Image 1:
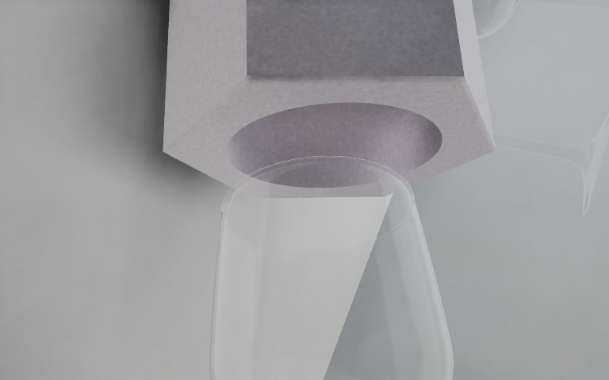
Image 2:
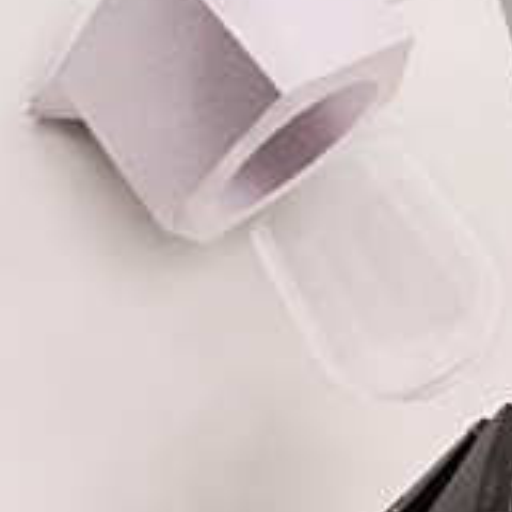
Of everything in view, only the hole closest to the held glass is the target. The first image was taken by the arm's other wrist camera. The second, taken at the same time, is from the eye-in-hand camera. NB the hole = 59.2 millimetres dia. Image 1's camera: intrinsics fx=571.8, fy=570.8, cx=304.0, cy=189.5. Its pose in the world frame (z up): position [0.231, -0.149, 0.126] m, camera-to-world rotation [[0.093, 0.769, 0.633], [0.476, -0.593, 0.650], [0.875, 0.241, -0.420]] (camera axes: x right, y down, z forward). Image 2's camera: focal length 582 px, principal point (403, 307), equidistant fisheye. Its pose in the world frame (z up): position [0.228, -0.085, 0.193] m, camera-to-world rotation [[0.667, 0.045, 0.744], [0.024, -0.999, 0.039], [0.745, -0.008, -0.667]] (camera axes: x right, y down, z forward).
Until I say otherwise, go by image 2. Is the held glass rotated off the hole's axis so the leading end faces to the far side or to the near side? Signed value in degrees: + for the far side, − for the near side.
12
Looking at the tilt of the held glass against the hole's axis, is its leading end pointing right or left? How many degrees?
Right, 6°
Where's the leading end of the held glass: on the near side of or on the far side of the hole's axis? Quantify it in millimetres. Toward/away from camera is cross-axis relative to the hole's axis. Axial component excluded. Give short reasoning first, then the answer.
Image 2: leading end at (329, 193), hole at (297, 149)
Image 1: leading end at (317, 211), hole at (333, 152)
Let g be the gap along the axis, d the offset away from image 2's camera, and s the offset to the right in image 2
s ≈ -0.8 mm
In image 2 it looks 16.2 mm out along the axis: 0.97 g + 0.23 d = 16.2
In image 1 it looks -5.5 mm across the axis (right is positive): -0.54 d + 0.84 s = -5.5
Solving: g = 14.6 mm, d = 8.9 mm
=> Far side, 8.9 mm
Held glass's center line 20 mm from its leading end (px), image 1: (322, 276)
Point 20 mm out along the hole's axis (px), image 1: (337, 221)
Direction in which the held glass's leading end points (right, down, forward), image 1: [-0.05, -0.84, 0.54]
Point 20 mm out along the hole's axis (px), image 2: (341, 202)
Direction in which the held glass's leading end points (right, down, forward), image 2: [-0.54, -0.83, 0.12]
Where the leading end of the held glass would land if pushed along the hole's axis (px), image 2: (300, 156)
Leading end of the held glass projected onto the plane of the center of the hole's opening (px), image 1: (315, 163)
